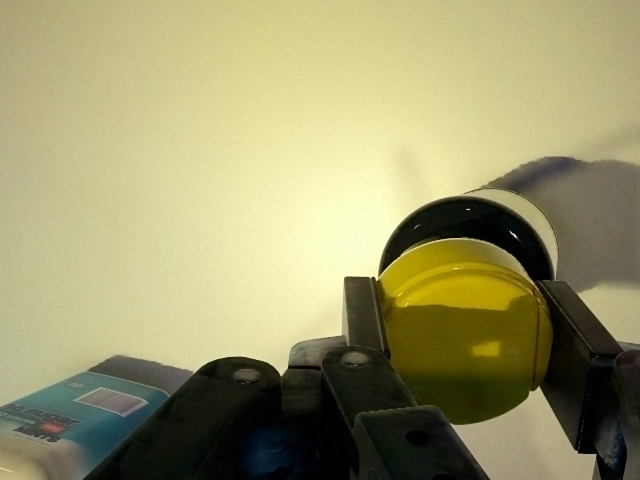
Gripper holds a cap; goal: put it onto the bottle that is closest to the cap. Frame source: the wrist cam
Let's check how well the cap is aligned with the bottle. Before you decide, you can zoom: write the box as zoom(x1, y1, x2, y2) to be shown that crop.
zoom(310, 160, 600, 450)
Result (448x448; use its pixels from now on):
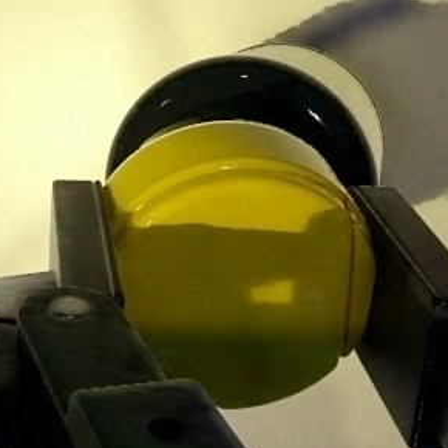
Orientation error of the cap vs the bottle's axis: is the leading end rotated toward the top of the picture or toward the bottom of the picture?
up
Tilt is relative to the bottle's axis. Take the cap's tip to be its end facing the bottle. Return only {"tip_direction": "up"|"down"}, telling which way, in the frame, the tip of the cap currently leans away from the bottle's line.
{"tip_direction": "up"}
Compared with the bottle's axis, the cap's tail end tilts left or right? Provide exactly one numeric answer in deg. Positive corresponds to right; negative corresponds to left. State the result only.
18.6
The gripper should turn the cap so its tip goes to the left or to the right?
So the tip goes to the right.
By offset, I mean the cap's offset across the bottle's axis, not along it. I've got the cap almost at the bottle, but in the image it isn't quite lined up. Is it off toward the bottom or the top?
bottom
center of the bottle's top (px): (212, 217)
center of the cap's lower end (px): (217, 237)
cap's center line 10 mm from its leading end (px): (229, 275)
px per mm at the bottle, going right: 6.3
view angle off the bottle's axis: 13.7°
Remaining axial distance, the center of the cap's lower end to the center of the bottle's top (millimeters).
Hard to tell from nearly end-on: about 6 to 26 mm. A side view would settle it.
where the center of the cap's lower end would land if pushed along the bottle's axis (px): (226, 225)
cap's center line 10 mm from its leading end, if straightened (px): (206, 251)
